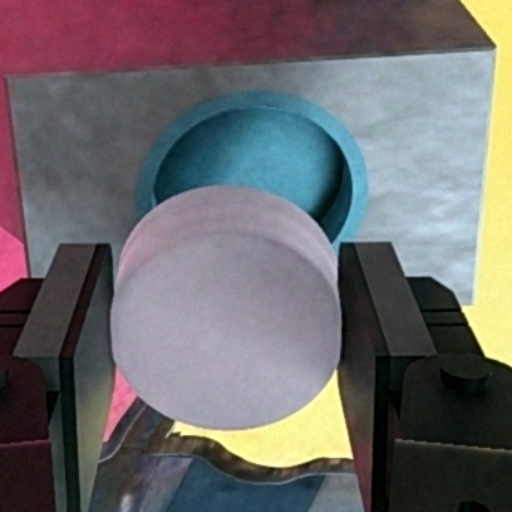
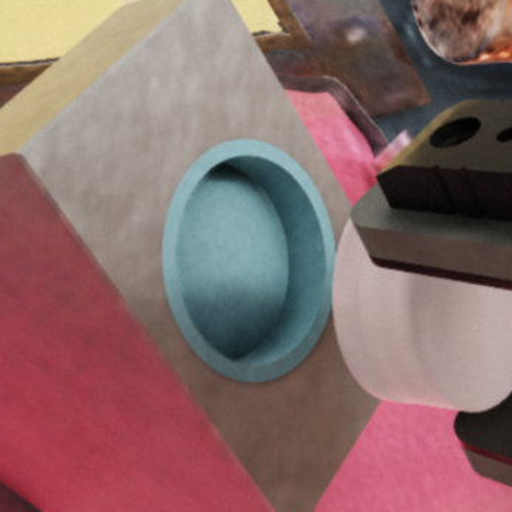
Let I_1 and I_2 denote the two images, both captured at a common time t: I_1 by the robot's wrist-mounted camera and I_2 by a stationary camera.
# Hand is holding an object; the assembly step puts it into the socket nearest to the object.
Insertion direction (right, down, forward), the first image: [-0.07, -0.45, 0.89]

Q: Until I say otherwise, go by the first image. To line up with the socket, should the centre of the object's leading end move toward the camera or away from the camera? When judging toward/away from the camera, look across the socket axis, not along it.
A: Away

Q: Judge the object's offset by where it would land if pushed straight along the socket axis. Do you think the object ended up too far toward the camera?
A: Yes
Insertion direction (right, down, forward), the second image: [-0.69, 0.12, 0.71]
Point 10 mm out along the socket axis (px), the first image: (259, 228)
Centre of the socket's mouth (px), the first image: (253, 197)
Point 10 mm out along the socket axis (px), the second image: (300, 255)
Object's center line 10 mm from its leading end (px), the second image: (458, 292)
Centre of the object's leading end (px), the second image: (399, 288)
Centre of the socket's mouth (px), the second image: (255, 258)
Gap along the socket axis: 27 mm
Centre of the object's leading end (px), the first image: (228, 281)

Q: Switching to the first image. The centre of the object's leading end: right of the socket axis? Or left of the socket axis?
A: Left

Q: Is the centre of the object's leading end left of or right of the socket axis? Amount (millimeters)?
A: 6 mm left
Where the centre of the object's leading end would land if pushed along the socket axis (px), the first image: (214, 194)
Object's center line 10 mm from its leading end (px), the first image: (226, 321)

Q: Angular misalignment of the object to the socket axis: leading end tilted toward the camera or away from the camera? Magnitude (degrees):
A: 1° away
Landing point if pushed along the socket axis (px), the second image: (271, 293)

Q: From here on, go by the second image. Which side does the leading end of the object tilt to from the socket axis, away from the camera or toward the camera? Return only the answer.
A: Toward

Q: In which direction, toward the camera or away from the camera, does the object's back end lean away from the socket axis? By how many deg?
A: 4° away
